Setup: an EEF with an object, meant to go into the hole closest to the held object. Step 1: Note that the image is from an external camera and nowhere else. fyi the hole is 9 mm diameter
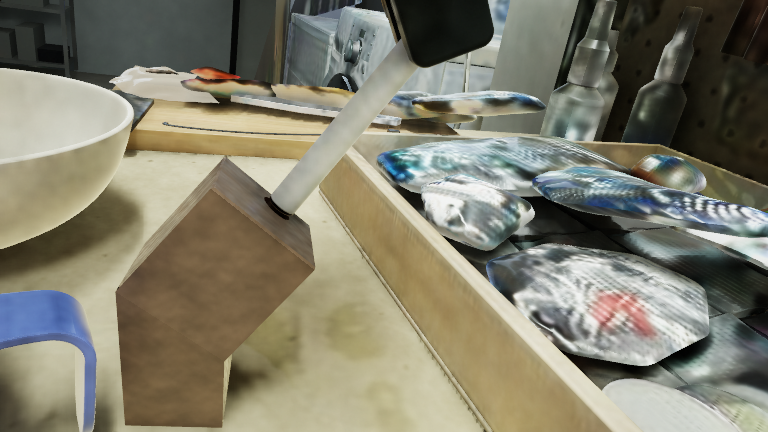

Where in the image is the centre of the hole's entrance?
[276, 208]
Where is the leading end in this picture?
[280, 207]
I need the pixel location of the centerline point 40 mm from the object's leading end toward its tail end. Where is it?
[374, 94]
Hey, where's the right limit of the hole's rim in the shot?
[289, 219]
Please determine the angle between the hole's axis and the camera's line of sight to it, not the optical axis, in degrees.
75°
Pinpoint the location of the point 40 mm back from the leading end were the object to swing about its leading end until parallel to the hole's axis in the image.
[381, 101]
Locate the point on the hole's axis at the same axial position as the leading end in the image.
[278, 206]
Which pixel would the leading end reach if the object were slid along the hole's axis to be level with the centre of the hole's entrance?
[278, 209]
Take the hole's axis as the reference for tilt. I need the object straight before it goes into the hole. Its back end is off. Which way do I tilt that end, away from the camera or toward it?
Away from the camera.
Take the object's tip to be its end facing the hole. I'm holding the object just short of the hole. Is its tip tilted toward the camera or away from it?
Away from the camera.
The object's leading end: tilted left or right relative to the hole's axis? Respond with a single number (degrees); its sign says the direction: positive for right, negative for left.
3
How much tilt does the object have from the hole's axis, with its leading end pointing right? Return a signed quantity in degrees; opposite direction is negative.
3
